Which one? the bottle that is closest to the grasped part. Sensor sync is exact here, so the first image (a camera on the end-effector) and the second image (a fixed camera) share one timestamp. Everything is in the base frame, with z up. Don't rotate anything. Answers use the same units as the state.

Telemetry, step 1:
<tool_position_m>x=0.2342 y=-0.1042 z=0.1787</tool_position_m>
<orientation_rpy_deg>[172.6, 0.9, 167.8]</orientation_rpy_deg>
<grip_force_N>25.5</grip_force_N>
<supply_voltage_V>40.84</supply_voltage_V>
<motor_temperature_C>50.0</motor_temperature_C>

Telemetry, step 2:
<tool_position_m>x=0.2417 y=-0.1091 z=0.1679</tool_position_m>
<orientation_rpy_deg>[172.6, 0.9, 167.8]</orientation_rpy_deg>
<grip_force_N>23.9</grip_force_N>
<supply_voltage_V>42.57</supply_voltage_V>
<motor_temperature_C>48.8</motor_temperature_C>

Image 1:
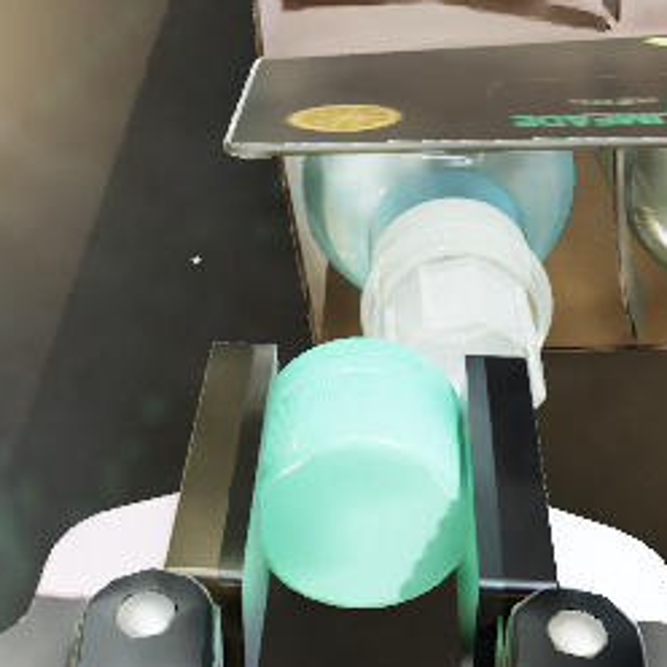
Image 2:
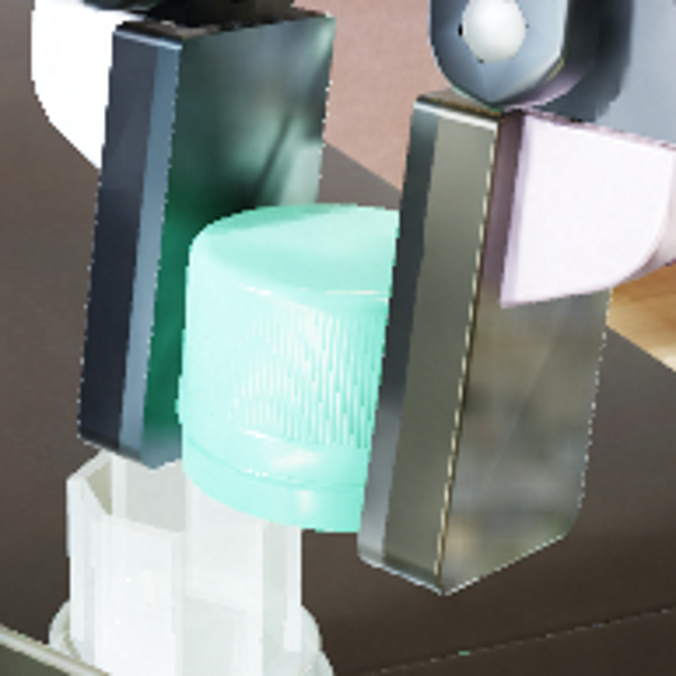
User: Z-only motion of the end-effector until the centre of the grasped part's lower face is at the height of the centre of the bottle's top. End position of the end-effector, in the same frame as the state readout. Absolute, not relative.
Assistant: x=0.2417 y=-0.1091 z=0.1633
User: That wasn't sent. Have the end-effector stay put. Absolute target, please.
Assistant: x=0.2417 y=-0.1091 z=0.1679
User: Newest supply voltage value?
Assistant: 42.57 V
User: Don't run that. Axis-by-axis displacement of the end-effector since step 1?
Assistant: x=0.0075 y=-0.0049 z=-0.0108
